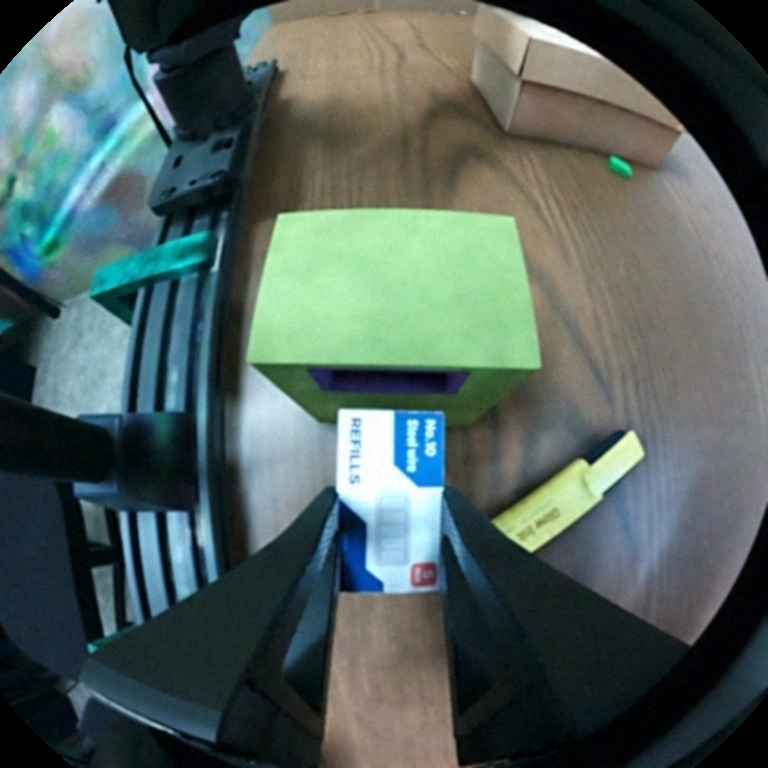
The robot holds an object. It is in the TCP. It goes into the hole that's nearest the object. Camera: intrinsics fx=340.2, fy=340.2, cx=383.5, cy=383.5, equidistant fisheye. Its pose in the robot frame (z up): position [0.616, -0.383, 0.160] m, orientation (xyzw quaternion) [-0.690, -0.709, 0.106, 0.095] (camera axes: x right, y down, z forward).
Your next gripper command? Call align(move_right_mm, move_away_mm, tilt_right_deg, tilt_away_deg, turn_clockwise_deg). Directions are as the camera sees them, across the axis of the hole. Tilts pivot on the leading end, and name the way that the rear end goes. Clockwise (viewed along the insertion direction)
align(-0.6, -12.8, -1, -3, -6)
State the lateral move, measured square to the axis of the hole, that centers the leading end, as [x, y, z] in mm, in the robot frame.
[0.0, -0.6, 12.8]
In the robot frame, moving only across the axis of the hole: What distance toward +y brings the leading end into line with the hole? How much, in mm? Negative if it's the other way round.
-0.6
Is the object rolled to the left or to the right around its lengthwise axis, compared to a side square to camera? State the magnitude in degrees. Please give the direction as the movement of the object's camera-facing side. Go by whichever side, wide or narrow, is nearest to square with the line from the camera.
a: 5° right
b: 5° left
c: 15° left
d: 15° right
a
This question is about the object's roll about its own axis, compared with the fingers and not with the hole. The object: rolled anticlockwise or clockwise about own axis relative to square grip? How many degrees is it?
Clockwise, 4°
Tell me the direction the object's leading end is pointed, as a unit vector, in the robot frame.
[-1.00, -0.01, 0.06]
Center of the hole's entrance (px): [388, 382]
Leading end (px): [390, 414]
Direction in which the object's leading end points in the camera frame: [0.02, -0.97, 0.23]
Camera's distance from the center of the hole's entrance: 9.2 cm
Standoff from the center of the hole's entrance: 6.2 mm
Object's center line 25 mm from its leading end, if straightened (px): [387, 497]
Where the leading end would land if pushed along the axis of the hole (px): [390, 394]
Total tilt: 3°
